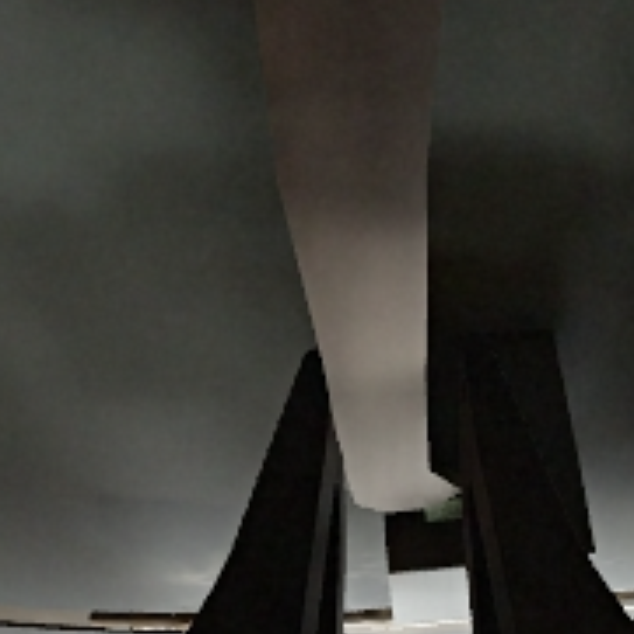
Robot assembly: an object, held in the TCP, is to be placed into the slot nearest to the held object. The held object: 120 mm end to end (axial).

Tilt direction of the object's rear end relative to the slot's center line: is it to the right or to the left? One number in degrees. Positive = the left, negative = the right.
-1
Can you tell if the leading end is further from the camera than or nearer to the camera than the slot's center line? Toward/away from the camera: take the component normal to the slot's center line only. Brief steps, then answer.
Leading end at x=406, y=503, slot at x=475, y=506
Gap along the axis ≈ 6.6 mm
Pushed straight in, it lands at x=406, y=517
Its miss has a component of 15.3 px nearer to the camera
Scale that way ≈ 5.25 px/mm
Offset = 15.3 / 5.25 = 2.9 mm
Answer: nearer
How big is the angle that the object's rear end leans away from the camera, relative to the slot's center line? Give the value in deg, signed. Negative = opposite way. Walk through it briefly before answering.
If it were straight, the object would be seen about 21° from end-on
It's seen about 14° from end-on
Its rear end leans 21 - 14 = 7° nearer to the camera, so its leading end points further from the camera
Answer: -7
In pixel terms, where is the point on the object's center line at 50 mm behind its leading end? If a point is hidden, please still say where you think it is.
x=405, y=395
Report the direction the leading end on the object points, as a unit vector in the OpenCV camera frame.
[0.01, 0.38, 0.93]
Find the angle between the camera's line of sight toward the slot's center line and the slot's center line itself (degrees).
21 deg
